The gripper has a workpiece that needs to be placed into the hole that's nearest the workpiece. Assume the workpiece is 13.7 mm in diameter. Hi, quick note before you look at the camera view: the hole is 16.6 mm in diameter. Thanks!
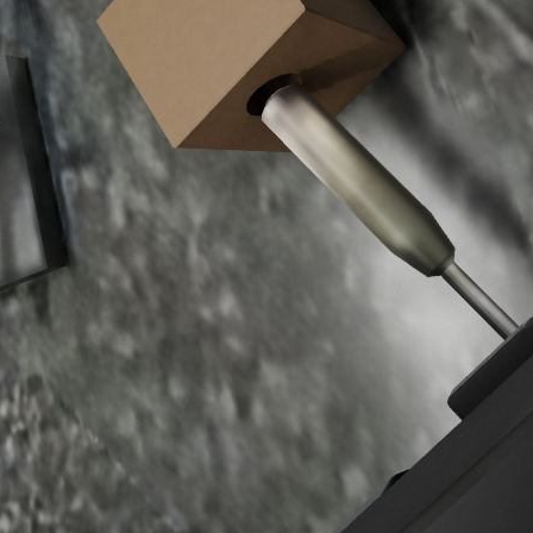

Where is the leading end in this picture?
(277, 98)

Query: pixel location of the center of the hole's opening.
(274, 95)

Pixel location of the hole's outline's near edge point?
(265, 82)

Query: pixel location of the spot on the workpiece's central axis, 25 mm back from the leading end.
(342, 163)

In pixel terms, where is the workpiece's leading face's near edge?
(271, 90)

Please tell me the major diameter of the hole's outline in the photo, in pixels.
64

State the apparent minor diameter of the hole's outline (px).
29

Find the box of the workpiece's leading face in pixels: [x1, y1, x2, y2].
[258, 80, 295, 115]

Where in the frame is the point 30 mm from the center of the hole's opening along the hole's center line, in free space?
(336, 183)

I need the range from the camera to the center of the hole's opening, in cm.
18.1 cm

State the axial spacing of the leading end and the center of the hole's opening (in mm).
1

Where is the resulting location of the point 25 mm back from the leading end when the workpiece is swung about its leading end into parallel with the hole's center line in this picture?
(327, 171)

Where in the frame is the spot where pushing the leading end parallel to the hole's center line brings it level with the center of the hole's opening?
(274, 94)

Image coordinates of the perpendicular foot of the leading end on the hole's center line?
(276, 98)

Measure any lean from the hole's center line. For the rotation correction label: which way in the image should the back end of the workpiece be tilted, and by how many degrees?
Left, 10°

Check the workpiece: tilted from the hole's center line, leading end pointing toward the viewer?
Yes

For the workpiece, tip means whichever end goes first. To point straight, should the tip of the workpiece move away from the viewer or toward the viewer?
away
